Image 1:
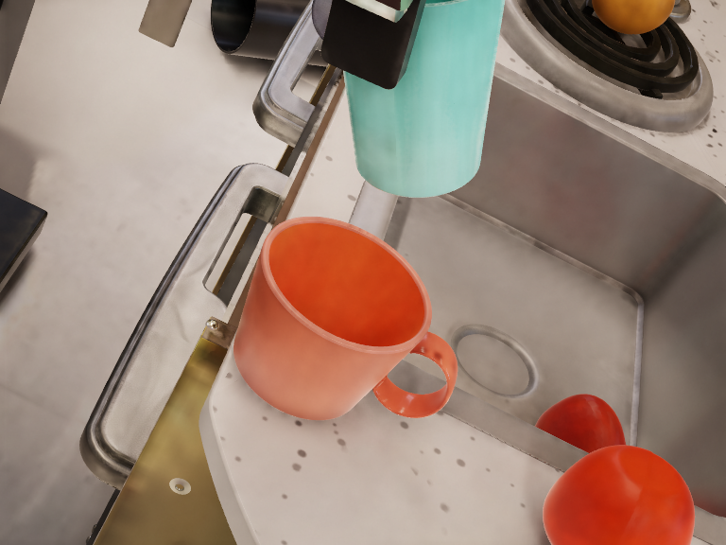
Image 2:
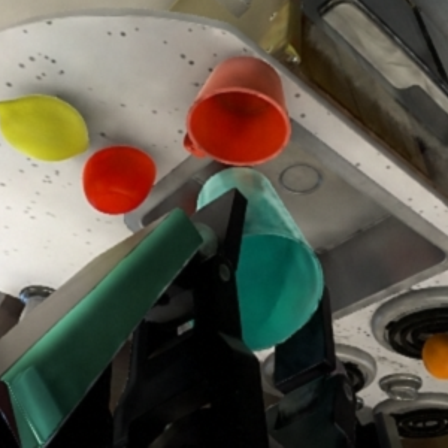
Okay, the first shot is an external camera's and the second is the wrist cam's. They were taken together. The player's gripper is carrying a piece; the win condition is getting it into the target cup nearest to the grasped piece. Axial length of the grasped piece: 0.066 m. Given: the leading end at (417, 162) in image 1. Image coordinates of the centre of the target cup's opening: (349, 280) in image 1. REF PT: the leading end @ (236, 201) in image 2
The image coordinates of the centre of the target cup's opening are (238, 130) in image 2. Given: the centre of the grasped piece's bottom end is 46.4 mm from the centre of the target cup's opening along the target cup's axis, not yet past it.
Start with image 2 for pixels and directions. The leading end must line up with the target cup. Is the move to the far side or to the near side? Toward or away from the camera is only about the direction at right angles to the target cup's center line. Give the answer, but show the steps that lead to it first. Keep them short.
Image 2: leading end at (236, 201), target cup at (238, 130)
Image 1: leading end at (417, 162), target cup at (349, 280)
Let g be the gap along the axis, d the offset away from image 2's camera, and s the offset to the right in image 2
s ≈ 4.7 mm
In image 2 it looks 34.0 mm out along the axis: 0.68 g + 0.73 d - 0.01 s = 34.0
In image 1 it looks -0.7 mm across the axis (right is positive): 0.75 d - 0.66 s = -0.7
Solving: g = 46.6 mm, d = 3.2 mm
So: Near side

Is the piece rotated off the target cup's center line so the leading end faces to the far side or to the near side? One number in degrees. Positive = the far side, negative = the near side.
24

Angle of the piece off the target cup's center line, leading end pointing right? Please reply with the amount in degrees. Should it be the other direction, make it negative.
-10
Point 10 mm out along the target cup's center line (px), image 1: (362, 258)
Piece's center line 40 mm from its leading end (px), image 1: (417, 44)
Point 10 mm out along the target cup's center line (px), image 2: (236, 142)
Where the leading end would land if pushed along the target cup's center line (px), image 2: (246, 135)
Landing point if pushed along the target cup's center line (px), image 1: (352, 270)

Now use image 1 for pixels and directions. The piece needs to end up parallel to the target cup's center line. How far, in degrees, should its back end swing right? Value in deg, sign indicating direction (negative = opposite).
25
